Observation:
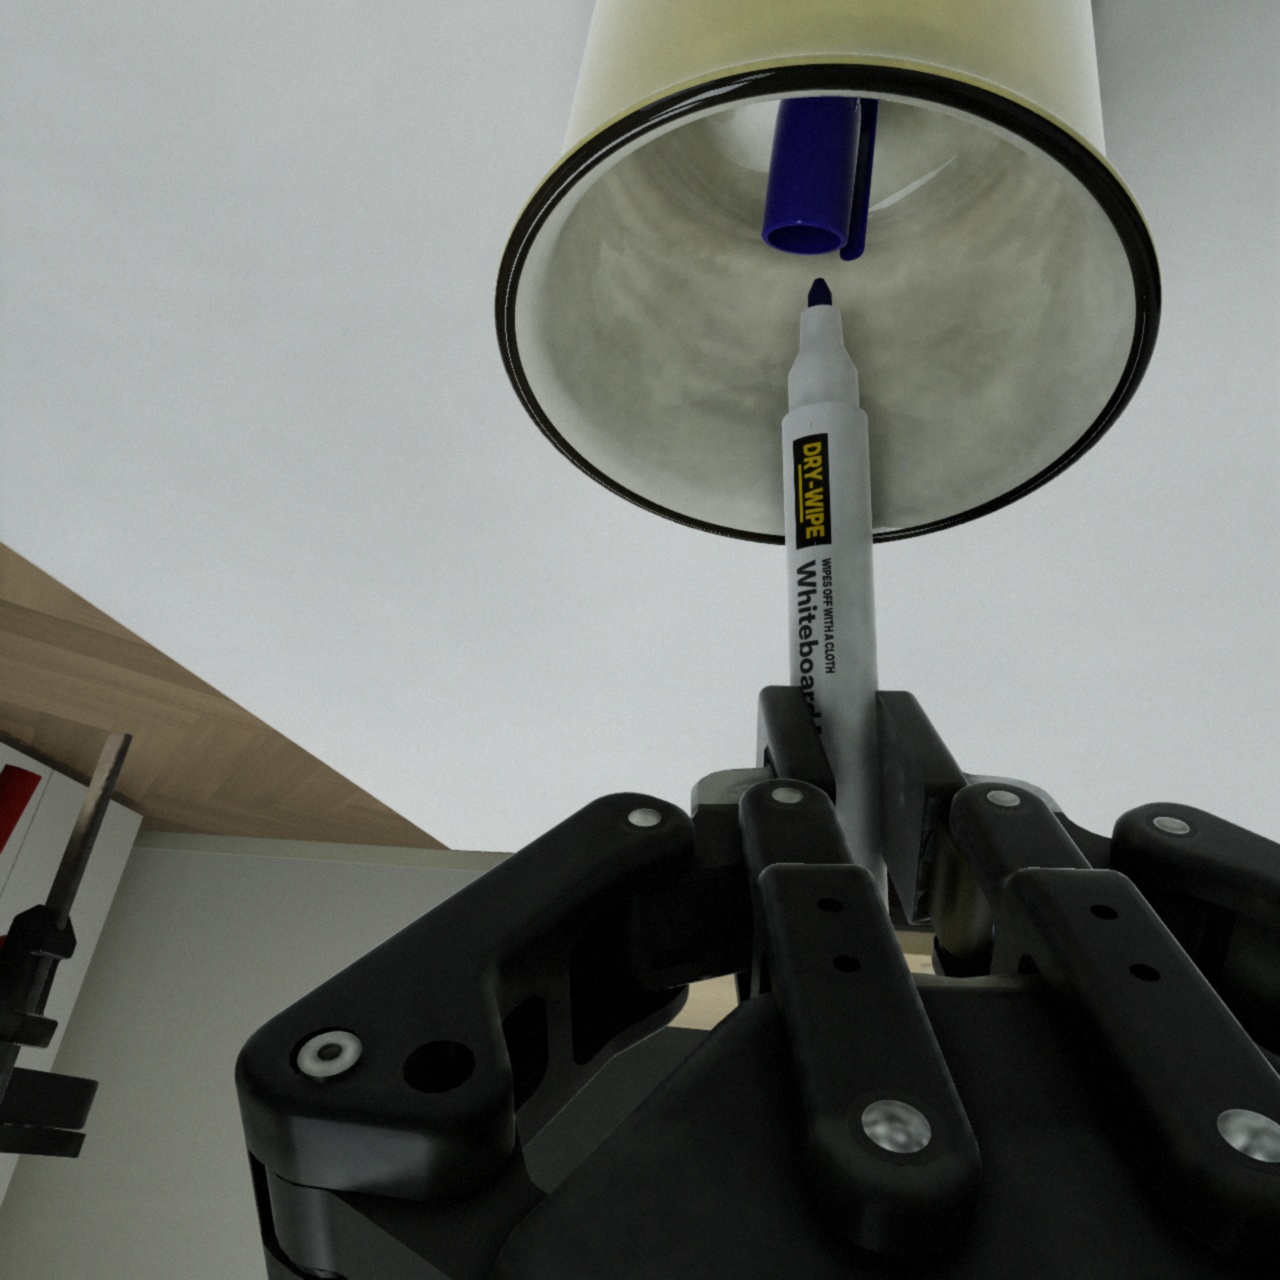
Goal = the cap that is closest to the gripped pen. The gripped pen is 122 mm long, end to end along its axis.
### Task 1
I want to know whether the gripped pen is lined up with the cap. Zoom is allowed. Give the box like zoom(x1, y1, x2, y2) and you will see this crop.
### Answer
zoom(720, 190, 970, 440)
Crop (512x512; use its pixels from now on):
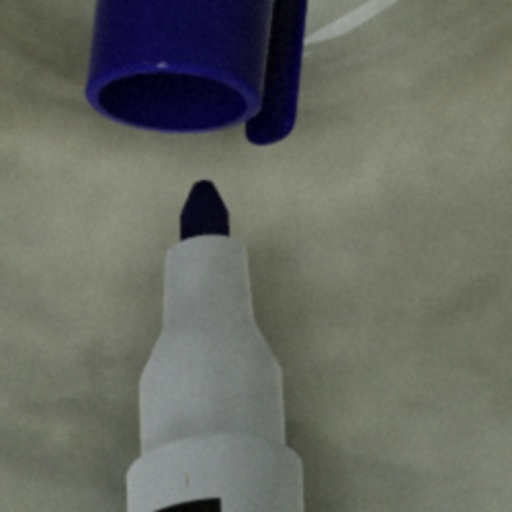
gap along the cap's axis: 5.3 mm
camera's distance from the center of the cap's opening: 20.0 cm
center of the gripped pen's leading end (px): (202, 181)
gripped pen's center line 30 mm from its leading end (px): (214, 488)

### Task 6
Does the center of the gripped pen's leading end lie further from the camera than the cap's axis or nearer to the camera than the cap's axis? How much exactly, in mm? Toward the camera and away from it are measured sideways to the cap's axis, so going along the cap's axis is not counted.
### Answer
further, 4.5 mm
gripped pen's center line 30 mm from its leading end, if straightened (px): (163, 511)
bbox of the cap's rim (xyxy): [97, 72, 246, 129]
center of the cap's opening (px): (172, 101)

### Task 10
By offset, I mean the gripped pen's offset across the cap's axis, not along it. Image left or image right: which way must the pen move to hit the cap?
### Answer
Image left

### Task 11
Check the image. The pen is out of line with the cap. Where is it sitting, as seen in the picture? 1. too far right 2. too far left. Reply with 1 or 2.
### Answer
1
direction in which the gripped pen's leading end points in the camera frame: [0.01, -0.98, 0.22]

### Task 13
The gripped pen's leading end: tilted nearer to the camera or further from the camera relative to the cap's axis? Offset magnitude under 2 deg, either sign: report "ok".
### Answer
further

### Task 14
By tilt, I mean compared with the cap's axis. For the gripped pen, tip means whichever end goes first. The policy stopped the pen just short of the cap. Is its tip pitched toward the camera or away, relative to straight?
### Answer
Its tip is pitched away from the camera.
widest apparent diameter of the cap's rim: 150 px
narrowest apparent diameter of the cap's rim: 56 px
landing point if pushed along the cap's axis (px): (209, 123)
